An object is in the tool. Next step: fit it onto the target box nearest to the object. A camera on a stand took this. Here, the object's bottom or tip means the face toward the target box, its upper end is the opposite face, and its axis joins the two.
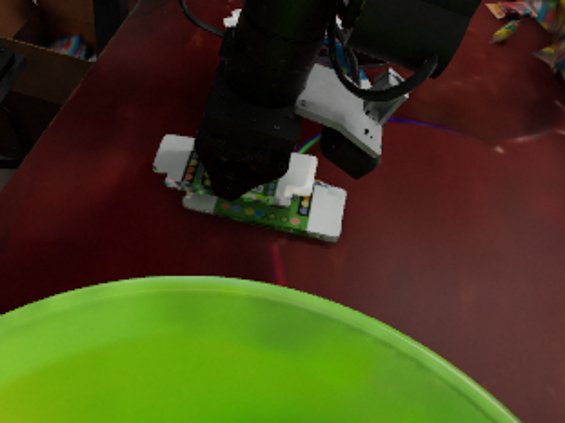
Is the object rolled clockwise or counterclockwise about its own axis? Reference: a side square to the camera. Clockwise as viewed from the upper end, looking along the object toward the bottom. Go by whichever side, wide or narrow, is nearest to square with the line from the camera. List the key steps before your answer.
Across its bottom, its midline runs from (155, 158) to (313, 183)
Square to the camera, that would run from (153, 167) to (314, 173)
So it's rolled about 10° clockwise
Answer: clockwise
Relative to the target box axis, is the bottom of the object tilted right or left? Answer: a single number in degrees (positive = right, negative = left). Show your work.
Bottom at (233, 170)
10 mm back along its center line: (233, 162)
If it were straight, that would be at (234, 162)
The difference has a component of 1.0 px left
At about 1.23 px/mm, that's 1.0 / 1.23 = 0.8 mm
Its upper end leans asin(0.8 / 10) = 5° that way, so its bottom points right
Answer: +5
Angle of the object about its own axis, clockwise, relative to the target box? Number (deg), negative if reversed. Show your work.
Across its bottom, its midline runs from (155, 158) to (313, 183)
Matched to the target box, that would run from (156, 158) to (313, 184)
So it's rolled about 0°
Answer: 0
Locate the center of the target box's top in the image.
(265, 194)
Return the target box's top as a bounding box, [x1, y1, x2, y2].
[183, 158, 342, 235]
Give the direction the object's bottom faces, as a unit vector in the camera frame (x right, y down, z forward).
[-0.02, 0.65, 0.76]
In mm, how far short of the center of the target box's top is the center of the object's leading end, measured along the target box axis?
18.9 mm
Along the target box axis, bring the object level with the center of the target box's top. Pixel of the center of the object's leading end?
(231, 186)
